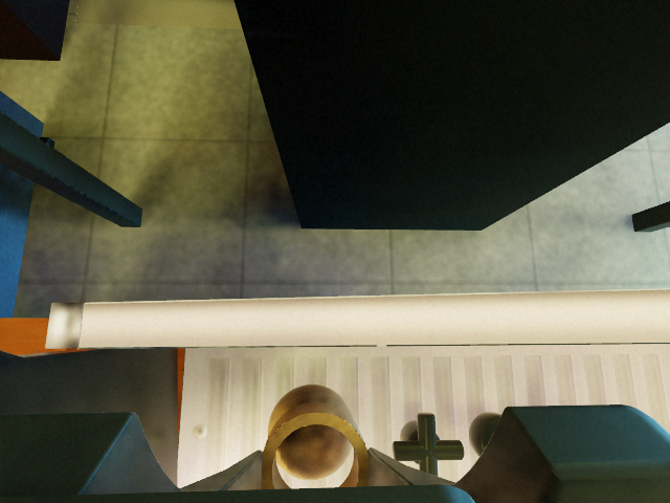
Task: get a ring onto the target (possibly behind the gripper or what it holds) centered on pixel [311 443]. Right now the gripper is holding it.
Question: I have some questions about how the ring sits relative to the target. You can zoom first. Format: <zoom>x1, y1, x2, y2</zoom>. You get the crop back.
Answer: <zoom>220, 343, 380, 503</zoom>
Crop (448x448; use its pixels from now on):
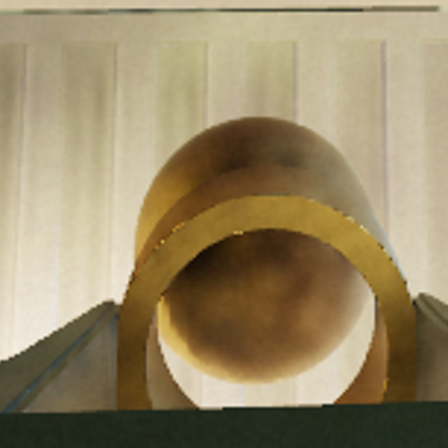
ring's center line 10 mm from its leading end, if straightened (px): (266, 335)
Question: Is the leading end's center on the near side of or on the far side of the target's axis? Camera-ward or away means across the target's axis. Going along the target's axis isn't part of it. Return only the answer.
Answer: far side
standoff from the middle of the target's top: 2.5 mm
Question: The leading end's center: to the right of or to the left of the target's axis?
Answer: right
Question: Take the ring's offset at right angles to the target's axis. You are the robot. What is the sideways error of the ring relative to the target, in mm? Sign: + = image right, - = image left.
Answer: +1.7 mm
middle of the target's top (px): (255, 280)
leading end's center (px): (266, 310)
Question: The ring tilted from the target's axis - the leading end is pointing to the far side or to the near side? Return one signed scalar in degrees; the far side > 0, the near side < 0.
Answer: -3
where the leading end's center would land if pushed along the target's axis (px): (266, 305)
